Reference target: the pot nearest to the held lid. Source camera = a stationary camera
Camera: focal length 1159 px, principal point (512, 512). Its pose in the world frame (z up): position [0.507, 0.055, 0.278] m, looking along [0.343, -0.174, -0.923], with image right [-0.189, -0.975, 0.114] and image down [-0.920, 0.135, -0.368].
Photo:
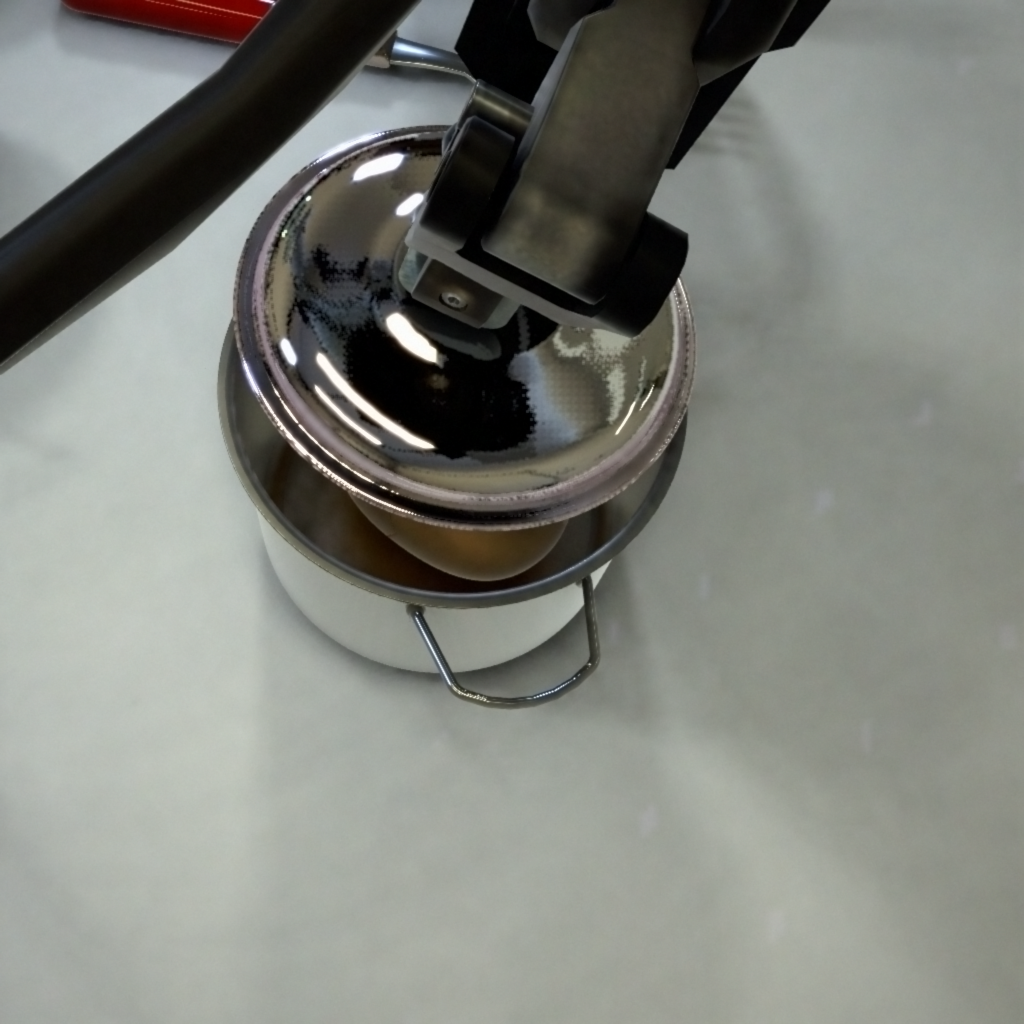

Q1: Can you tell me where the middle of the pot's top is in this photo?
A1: (457, 382)
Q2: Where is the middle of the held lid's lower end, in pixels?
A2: (473, 314)
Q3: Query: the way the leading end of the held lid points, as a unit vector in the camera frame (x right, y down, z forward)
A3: [-0.20, 0.38, 0.90]
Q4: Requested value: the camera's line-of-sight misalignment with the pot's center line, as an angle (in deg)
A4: 28°
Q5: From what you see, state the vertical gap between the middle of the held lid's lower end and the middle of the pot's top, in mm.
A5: 6.0 mm
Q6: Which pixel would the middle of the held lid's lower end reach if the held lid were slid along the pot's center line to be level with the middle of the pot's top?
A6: (470, 329)
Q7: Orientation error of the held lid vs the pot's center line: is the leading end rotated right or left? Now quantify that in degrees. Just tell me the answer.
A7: Left, 5°
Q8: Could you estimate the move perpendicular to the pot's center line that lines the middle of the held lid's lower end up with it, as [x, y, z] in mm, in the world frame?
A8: [-12.1, 4.9, 0.0]
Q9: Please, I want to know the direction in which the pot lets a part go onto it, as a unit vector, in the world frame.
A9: [0.00, 0.00, -1.00]
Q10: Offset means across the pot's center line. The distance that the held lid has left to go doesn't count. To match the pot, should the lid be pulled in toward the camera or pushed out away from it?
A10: Pulled in
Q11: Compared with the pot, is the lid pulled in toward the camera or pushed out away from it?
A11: Pushed out
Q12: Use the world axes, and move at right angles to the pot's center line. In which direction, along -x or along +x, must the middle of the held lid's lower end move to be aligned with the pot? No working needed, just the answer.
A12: -x
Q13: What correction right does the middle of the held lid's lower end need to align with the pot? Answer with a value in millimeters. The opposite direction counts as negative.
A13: -1.0
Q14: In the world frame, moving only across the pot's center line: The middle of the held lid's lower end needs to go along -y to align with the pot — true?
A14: No
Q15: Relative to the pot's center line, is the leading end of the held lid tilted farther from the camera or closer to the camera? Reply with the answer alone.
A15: Closer
